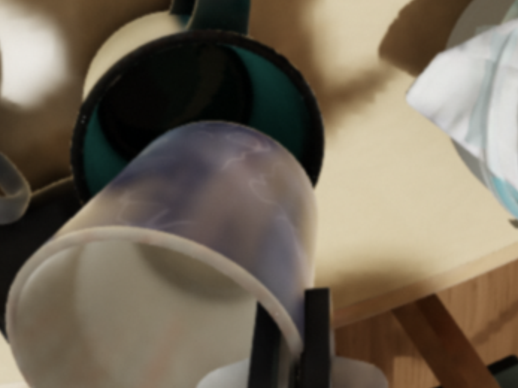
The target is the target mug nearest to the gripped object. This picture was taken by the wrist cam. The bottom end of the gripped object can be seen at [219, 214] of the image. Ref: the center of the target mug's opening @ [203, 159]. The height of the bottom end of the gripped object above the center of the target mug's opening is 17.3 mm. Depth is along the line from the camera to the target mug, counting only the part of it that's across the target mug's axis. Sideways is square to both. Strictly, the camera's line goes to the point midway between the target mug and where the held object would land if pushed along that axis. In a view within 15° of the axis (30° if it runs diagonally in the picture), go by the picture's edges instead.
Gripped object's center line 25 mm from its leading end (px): [205, 244]
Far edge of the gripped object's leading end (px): [251, 294]
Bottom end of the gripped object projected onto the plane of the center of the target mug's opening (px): [210, 195]

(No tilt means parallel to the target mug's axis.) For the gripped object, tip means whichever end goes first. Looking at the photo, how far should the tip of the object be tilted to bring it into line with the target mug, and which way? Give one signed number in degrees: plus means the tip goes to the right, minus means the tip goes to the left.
-20°

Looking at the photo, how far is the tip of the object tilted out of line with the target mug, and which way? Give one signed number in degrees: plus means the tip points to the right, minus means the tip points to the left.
20°

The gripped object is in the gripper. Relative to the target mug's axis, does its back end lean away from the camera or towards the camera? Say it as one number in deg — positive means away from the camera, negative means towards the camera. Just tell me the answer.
-12

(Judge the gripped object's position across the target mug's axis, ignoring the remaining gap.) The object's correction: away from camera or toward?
Toward the camera.
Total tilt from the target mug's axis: 23°
